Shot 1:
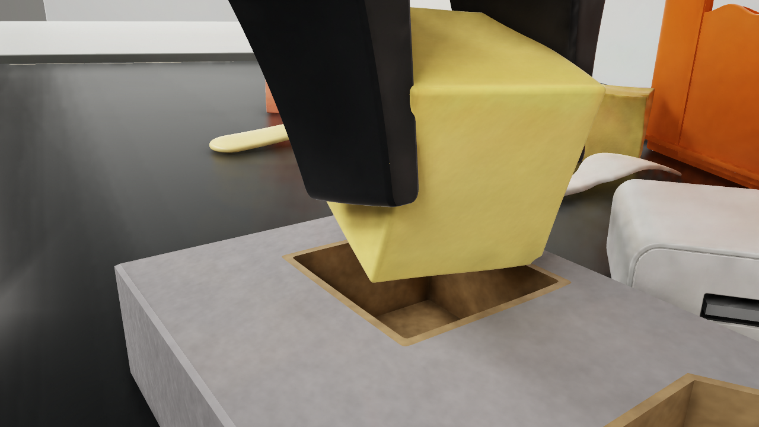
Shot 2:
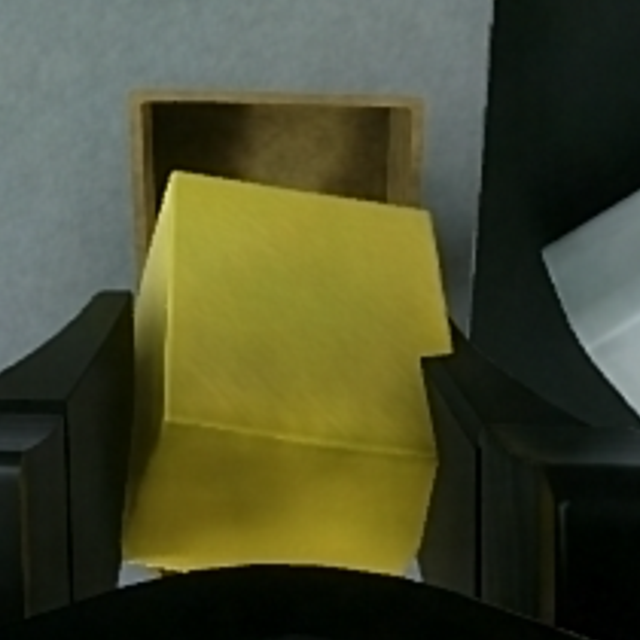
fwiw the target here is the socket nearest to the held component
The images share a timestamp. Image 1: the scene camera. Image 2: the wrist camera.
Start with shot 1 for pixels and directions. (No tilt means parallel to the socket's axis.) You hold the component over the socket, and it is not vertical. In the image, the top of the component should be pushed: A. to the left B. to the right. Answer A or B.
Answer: A
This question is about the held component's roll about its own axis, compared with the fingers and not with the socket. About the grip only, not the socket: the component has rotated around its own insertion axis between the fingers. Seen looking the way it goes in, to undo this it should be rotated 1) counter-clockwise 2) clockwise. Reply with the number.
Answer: 1
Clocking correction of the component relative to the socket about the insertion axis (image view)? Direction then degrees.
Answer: CCW 12.1 deg
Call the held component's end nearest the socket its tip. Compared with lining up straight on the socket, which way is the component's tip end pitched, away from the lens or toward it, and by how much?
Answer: Away from the lens, 13.8°
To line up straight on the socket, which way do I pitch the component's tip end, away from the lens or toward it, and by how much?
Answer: Toward the lens, 13.8°
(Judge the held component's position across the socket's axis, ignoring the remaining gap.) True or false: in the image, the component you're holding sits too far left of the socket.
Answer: True
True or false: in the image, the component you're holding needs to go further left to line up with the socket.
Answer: False
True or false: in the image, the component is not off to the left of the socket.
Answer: False
